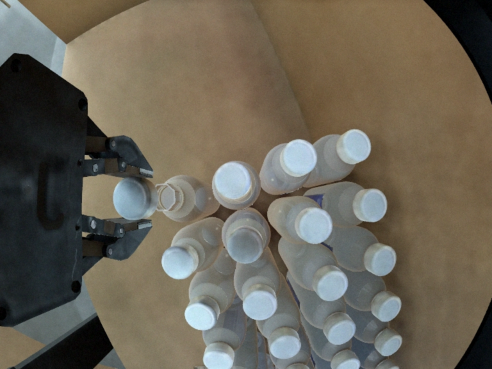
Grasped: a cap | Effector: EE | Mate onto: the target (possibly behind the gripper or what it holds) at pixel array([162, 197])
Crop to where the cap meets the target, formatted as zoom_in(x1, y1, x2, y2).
zoom_in(100, 140, 200, 240)
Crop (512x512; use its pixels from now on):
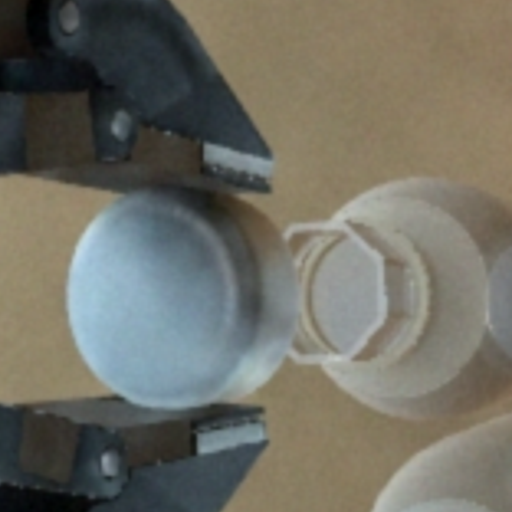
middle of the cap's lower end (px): (206, 297)
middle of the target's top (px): (320, 292)
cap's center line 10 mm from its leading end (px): (178, 297)
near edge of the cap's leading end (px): (303, 301)
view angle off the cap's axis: 25°
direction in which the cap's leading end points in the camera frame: [-0.04, 0.07, 1.00]
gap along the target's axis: 31.9 mm
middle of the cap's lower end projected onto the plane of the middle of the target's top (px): (288, 300)
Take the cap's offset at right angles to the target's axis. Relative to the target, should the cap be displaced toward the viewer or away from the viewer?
Toward the viewer
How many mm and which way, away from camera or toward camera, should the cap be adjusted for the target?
6.2 mm toward the camera.
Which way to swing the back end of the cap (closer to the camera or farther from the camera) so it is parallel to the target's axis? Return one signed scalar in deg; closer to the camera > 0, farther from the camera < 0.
-3
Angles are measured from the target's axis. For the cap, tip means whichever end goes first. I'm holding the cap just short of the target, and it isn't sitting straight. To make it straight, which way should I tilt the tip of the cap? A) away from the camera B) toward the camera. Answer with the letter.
B
